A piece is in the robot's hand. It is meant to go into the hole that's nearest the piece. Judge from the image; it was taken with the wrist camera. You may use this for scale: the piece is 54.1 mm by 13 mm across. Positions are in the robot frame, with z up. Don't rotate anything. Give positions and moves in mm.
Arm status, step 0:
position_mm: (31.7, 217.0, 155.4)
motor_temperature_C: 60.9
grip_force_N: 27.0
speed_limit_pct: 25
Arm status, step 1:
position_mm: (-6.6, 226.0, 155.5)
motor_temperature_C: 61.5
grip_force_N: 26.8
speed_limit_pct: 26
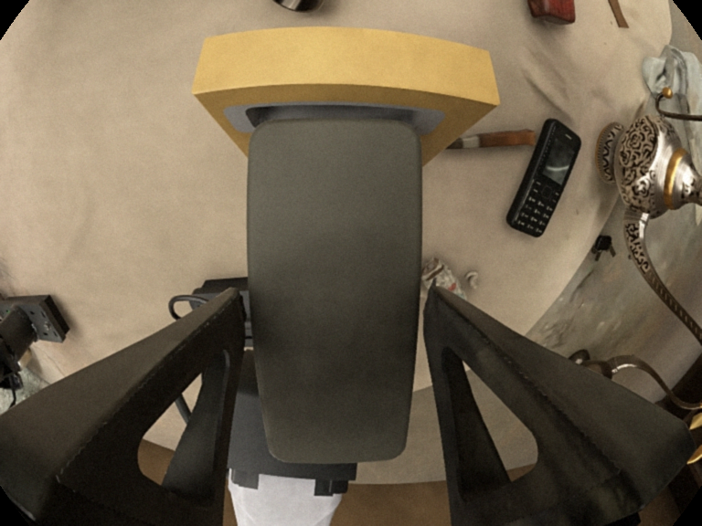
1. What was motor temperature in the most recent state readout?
61.5 C
